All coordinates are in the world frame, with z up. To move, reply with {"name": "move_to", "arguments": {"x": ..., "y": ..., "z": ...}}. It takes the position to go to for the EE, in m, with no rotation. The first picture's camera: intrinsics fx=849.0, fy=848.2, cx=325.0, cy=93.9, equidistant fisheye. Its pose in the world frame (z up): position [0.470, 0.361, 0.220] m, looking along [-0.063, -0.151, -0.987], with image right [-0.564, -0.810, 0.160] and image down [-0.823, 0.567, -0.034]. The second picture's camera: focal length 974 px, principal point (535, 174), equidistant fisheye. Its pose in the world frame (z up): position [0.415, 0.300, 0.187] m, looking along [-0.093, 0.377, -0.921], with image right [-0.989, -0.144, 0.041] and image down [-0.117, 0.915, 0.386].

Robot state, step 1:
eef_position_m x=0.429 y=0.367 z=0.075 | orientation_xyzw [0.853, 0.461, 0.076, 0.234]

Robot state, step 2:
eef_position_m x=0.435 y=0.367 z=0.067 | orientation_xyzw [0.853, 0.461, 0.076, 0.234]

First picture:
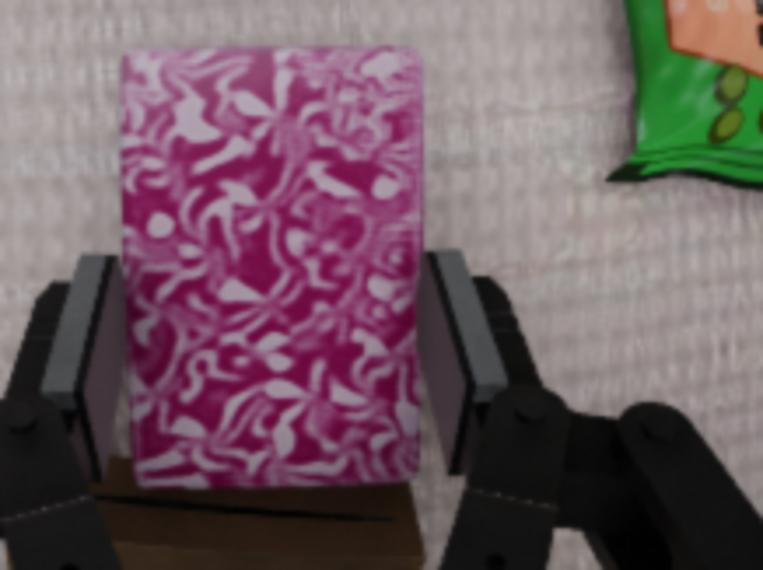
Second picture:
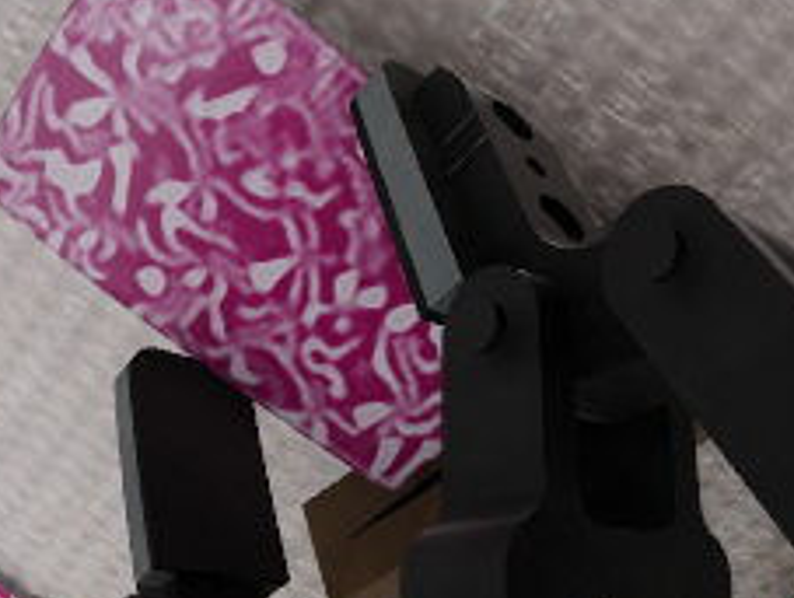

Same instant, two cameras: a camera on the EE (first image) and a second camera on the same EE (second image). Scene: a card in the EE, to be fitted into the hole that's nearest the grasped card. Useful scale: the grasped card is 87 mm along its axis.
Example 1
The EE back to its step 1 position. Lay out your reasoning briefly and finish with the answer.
Now at x=0.435 y=0.367 z=0.067
Move by x=-0.006 y=0.000 z=0.008
x: 0.435 - 0.006 = 0.429
y: 0.367 + 0.000 = 0.367
z: 0.067 + 0.008 = 0.075
Answer: {"name": "move_to", "arguments": {"x": 0.429, "y": 0.367, "z": 0.075}}
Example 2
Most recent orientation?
[0.853, 0.461, 0.076, 0.234]
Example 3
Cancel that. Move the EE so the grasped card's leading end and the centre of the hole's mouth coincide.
{"name": "move_to", "arguments": {"x": 0.435, "y": 0.379, "z": 0.062}}
